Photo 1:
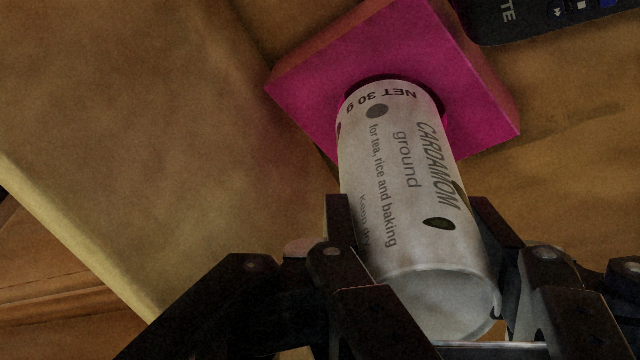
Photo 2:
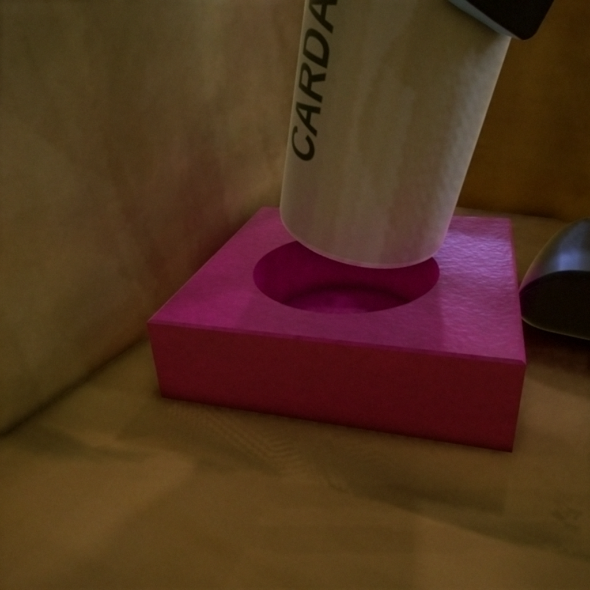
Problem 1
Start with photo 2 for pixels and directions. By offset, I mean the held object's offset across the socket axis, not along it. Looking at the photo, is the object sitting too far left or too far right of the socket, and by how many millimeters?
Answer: Too far right, 4 mm
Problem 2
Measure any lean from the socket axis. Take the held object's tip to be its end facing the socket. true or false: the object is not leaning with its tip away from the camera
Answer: false
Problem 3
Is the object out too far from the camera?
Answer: Yes
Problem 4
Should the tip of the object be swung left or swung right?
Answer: It should be swung right.
